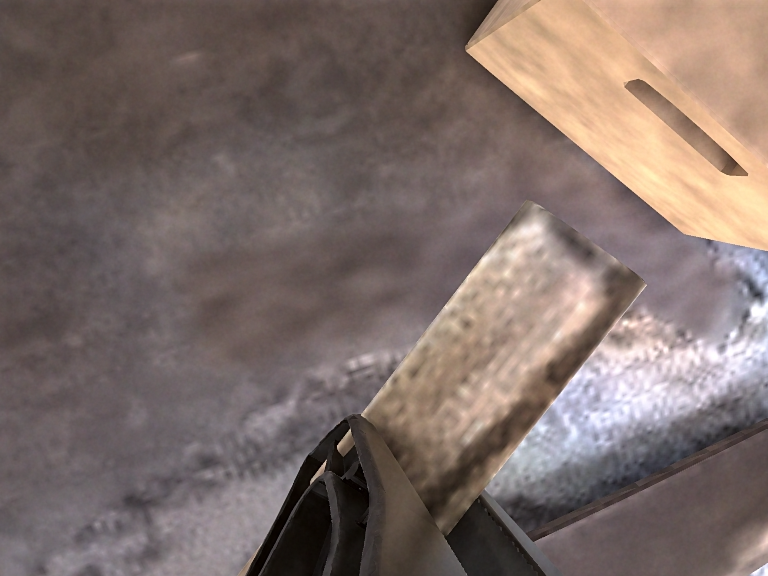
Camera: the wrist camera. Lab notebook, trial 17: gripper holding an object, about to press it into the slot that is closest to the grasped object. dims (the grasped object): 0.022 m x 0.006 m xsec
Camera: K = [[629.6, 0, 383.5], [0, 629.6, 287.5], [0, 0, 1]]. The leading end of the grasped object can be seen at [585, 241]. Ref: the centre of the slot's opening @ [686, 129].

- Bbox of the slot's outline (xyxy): [623, 79, 747, 176]
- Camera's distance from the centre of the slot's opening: 10.6 cm
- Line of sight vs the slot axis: 70°
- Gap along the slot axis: 21.5 mm
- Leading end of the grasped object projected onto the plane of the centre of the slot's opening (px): [673, 126]
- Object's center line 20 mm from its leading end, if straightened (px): [506, 343]
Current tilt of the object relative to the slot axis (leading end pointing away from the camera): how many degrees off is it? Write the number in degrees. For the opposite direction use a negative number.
1
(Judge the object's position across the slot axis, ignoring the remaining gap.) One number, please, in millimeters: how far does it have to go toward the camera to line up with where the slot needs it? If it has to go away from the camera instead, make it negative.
+1.9 mm
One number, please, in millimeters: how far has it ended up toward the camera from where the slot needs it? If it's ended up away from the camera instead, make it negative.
-1.9 mm
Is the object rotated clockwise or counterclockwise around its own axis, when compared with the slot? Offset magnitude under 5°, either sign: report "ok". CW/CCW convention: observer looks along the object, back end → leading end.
Counterclockwise
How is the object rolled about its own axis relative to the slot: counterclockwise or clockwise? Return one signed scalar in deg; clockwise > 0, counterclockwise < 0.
-23
